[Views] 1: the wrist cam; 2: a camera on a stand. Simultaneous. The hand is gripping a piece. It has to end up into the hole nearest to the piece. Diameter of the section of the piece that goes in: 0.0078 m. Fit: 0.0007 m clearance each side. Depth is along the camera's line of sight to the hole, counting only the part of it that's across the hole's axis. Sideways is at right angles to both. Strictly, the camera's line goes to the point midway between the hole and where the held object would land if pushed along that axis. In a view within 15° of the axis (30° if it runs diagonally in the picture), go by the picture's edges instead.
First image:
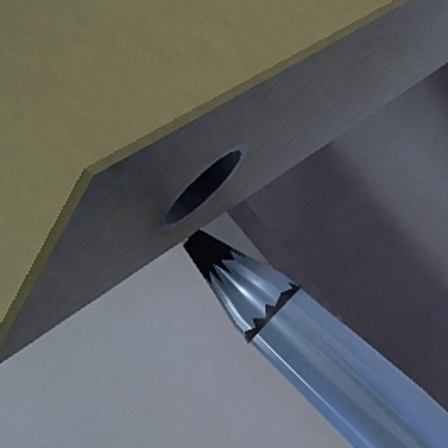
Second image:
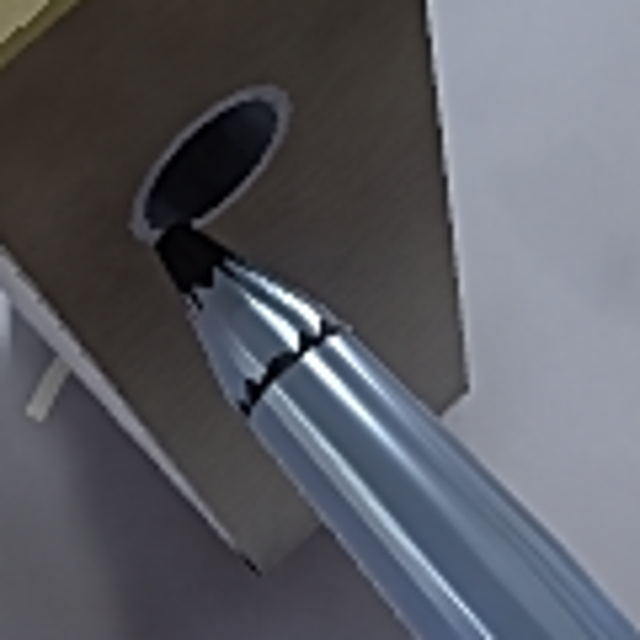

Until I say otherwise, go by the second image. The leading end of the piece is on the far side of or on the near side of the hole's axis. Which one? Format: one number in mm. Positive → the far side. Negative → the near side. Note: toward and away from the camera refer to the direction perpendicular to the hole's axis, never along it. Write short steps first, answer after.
The second image: leading end at (170, 235), hole at (212, 166)
The first image: leading end at (191, 237), hole at (203, 187)
Let g be the gap along the axis, d the offset away from the second image's camera, and s the offset to the right in the second image
s ≈ -4.2 mm
In the second image it looks 1.0 mm out along the axis: 0.91 g + 0.41 d + 0.01 s = 1.0
In the first image it looks 4.0 mm across the axis (down is positive): -0.8 d - 0.6 s = 4.0
Solving: g = 2.0 mm, d = -1.8 mm
So: -1.8
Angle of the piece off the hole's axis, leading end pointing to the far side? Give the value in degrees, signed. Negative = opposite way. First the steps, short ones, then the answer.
Leading end at (170, 235)
20 mm back along its center line: (425, 520)
If it were straight, that would be at (431, 508)
The difference has a component of 5.6 px to the far side
At about 3.91 px/mm, that's 5.6 / 3.91 = 1.4 mm
Its back end leans asin(1.4 / 20) = 4° that way, so its leading end points to the near side
So: -4
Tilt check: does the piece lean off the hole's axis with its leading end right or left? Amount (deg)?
right, 2°
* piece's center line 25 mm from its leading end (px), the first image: (390, 420)
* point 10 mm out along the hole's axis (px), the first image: (282, 267)
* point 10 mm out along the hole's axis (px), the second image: (337, 291)
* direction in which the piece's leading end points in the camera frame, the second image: [-0.64, -0.74, 0.19]
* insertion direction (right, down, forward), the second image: [-0.65, -0.72, 0.26]
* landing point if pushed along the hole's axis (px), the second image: (145, 210)
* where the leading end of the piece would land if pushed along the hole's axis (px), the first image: (175, 221)
